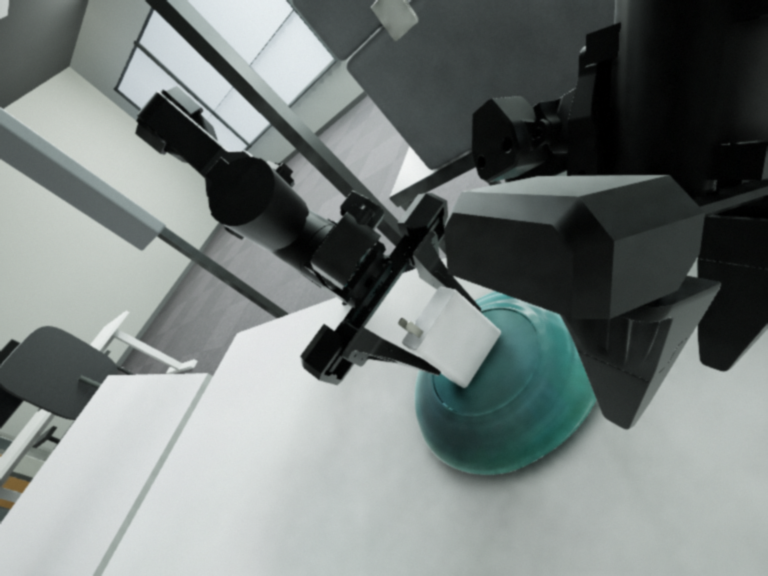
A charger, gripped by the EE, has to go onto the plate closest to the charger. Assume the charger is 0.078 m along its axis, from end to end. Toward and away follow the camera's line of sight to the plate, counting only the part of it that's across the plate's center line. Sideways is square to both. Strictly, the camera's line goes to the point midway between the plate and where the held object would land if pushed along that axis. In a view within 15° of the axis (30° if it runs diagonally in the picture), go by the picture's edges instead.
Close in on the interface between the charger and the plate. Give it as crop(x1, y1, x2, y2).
crop(400, 270, 620, 490)
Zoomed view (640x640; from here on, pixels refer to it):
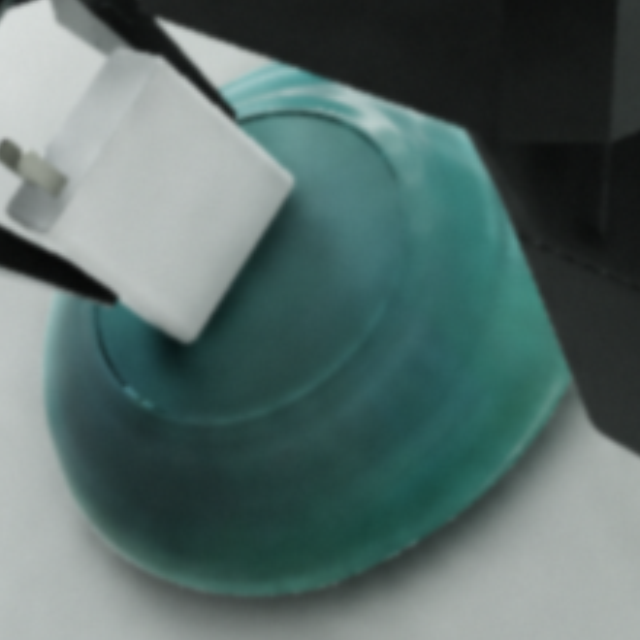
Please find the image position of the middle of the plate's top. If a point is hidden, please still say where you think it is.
[235, 260]
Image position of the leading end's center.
[218, 249]
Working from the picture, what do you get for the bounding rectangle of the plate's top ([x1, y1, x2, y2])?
[82, 100, 423, 446]
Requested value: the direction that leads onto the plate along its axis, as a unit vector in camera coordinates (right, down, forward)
[0.65, 0.58, 0.49]
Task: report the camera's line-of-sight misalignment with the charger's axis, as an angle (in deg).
49.8°
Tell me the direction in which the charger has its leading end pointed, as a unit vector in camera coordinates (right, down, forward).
[0.71, 0.58, 0.41]
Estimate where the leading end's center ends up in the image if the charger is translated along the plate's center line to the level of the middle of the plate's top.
[221, 253]
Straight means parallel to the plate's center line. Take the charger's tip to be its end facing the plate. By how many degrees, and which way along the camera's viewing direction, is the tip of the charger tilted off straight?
5.1° toward the camera
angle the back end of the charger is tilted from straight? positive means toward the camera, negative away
-5.1°
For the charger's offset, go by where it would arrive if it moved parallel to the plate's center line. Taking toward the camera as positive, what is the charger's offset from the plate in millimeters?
-5.8 mm
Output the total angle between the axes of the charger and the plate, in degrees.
5.5°
